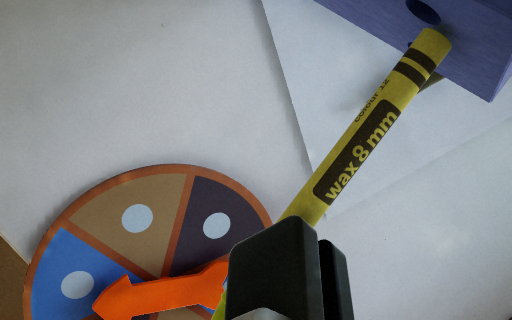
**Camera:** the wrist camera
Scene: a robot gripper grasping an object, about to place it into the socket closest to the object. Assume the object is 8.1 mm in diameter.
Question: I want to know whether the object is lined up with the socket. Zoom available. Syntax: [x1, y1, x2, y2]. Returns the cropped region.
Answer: [310, 0, 510, 200]
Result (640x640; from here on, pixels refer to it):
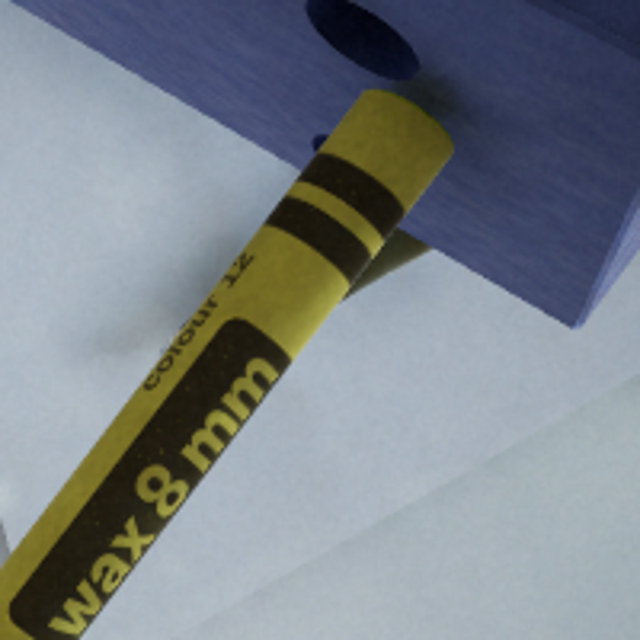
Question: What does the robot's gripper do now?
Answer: Tilt the object's back end 2 degrees nearer to the camera, pivoting on its leading end. Move the object 6.4 mm to the left and 2.2 mm nearer to the camera. Then push it straight in.
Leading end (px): (410, 119)
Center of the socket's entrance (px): (362, 38)
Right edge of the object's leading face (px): (455, 150)
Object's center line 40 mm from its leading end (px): (83, 545)
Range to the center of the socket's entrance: 13.5 cm
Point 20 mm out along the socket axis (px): (200, 258)
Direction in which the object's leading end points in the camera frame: [0.60, -0.80, -0.07]
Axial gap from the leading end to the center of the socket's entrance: 2.2 mm
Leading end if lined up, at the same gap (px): (344, 62)
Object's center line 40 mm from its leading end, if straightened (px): (91, 551)
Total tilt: 2 degrees
